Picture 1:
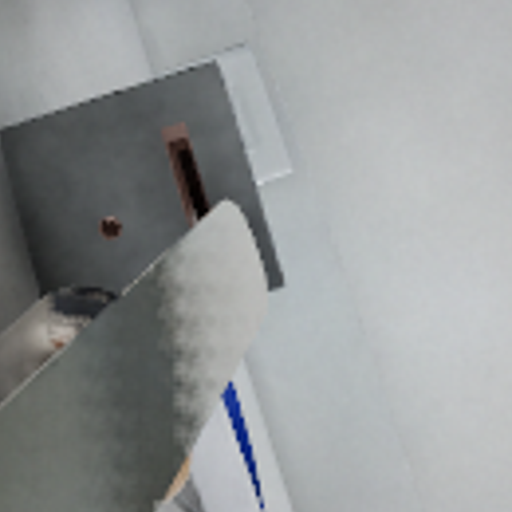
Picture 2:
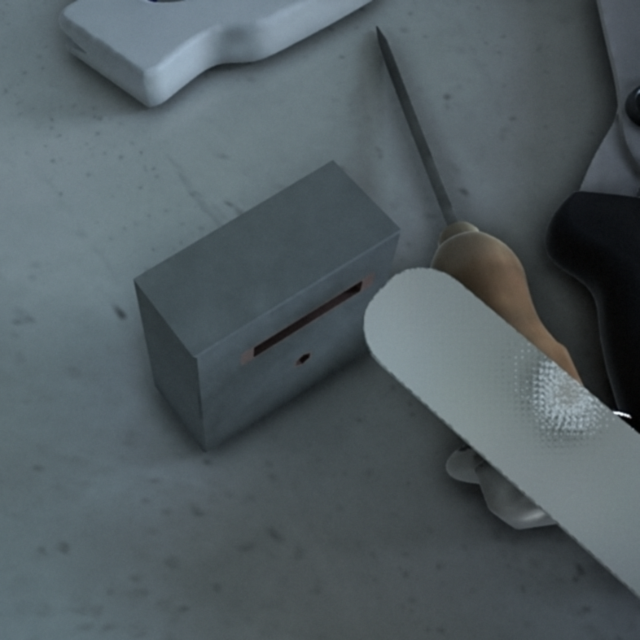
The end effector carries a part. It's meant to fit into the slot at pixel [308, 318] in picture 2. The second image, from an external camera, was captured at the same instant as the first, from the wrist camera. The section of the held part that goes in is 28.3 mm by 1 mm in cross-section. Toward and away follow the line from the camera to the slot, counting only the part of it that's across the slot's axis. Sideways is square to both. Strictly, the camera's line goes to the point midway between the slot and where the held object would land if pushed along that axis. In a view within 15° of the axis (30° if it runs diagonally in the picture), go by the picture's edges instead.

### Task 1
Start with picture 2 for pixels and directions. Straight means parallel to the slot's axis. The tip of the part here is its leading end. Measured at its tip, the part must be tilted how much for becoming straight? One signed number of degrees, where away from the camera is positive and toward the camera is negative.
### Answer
+19.7°
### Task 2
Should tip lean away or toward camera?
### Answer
away
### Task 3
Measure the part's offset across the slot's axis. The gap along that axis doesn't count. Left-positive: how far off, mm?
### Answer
-17.0 mm
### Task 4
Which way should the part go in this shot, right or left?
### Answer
It should go left.
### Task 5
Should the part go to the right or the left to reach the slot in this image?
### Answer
The left
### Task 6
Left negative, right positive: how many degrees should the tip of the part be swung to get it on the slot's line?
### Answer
7.1°
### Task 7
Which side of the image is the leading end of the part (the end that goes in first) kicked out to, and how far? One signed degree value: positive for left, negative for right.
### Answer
7.1°
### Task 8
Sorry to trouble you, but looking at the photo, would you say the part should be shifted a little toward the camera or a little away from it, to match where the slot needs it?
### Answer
away
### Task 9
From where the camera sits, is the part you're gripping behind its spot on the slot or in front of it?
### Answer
In front
